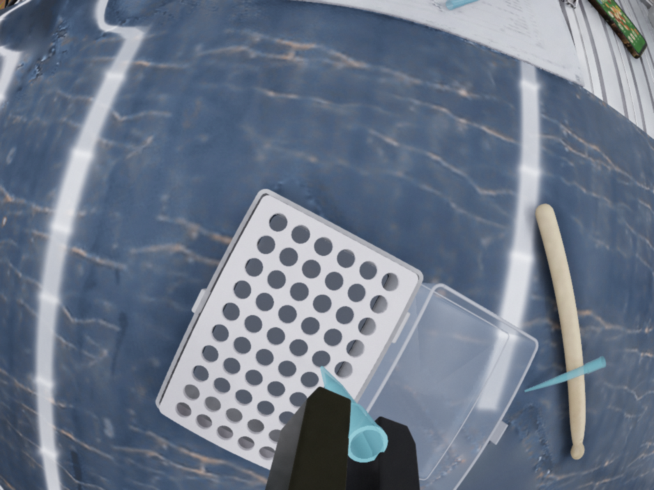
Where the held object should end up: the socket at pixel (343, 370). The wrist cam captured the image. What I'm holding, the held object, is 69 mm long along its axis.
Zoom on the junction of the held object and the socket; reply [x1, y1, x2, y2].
[260, 320, 360, 420]
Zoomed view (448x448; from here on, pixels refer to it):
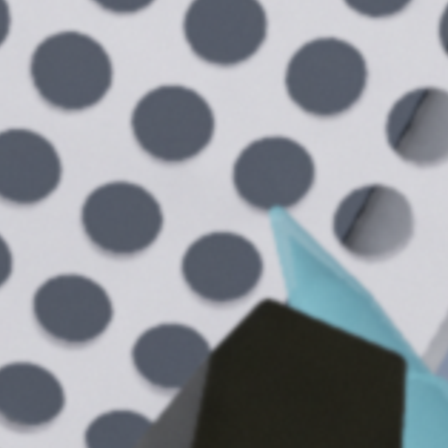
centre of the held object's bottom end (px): (277, 214)
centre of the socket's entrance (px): (374, 224)
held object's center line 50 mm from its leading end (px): (394, 414)
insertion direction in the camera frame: [-0.07, 0.08, 0.99]
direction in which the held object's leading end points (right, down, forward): [-0.15, 0.12, 0.98]
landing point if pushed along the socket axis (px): (276, 209)

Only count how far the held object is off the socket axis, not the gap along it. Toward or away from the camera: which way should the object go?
Away from the camera

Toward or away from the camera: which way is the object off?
Toward the camera

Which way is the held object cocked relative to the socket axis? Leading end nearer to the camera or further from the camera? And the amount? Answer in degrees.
further, 1 degree
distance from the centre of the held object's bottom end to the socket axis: 9 mm
